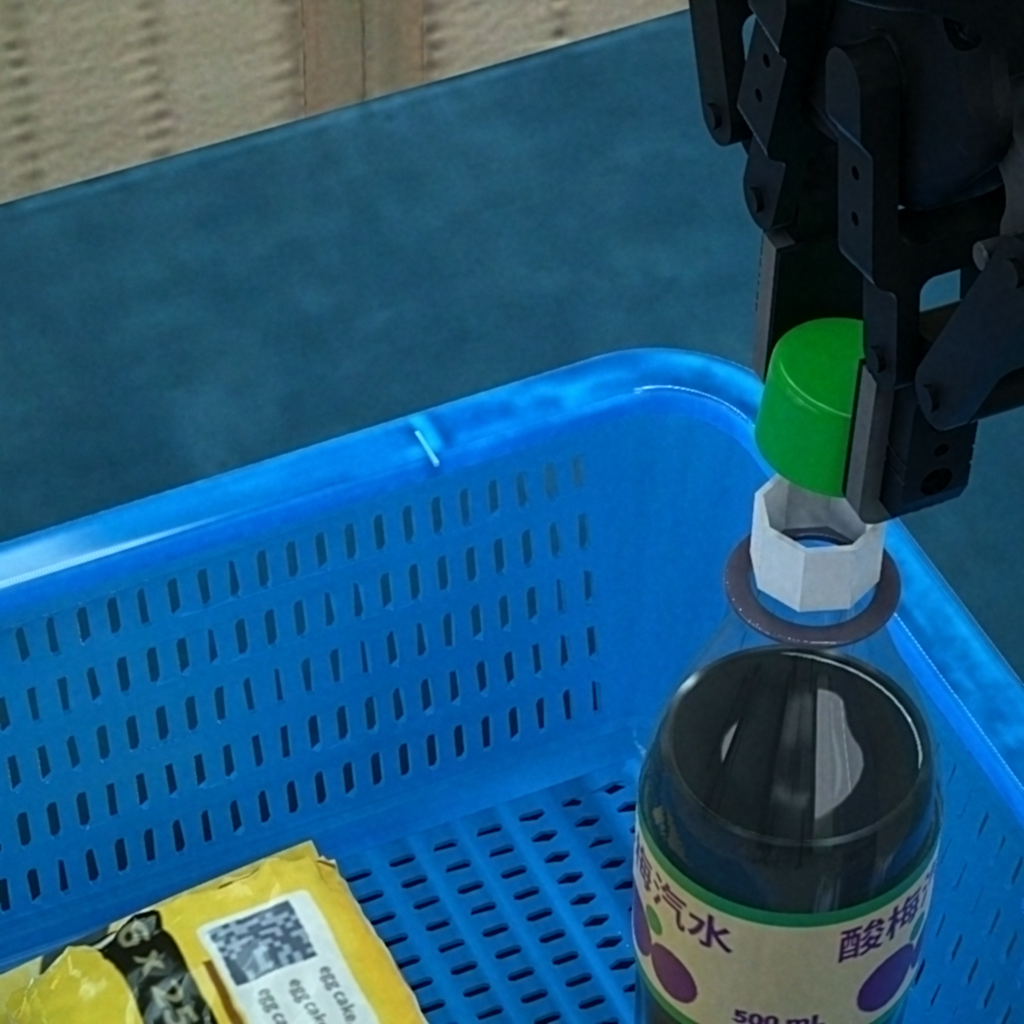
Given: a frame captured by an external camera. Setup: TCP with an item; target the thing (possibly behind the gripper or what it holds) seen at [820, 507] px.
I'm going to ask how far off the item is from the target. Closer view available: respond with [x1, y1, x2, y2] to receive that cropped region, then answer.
[700, 320, 990, 610]
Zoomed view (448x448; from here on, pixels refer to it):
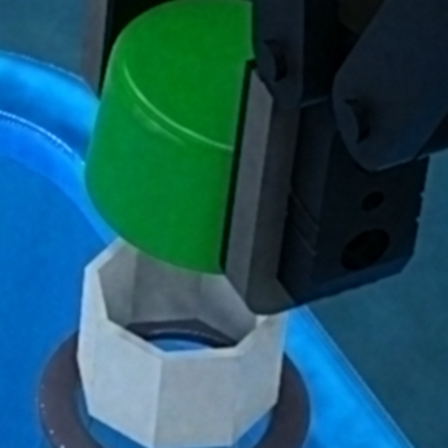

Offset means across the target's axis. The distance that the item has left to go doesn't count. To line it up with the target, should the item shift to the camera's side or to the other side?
the camera's side

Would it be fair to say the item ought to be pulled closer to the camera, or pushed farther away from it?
pulled

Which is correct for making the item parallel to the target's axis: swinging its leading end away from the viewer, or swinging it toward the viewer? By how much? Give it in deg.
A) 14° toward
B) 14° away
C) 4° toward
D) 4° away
D

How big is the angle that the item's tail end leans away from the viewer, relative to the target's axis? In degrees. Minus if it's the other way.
4

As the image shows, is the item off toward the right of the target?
Yes

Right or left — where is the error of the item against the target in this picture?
Right

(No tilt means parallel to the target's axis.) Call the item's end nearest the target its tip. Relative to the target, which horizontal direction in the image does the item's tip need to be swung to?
Right

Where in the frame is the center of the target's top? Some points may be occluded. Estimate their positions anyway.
(185, 289)

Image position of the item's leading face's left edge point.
(84, 167)

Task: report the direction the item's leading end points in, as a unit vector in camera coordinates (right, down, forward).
[-0.14, 0.74, 0.66]

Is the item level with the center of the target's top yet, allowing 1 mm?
no

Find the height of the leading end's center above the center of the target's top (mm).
12 mm

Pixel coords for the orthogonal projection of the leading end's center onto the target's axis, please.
(192, 219)

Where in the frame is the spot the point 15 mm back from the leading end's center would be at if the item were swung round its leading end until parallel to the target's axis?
(217, 101)

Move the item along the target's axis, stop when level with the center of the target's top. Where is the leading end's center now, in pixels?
(200, 261)
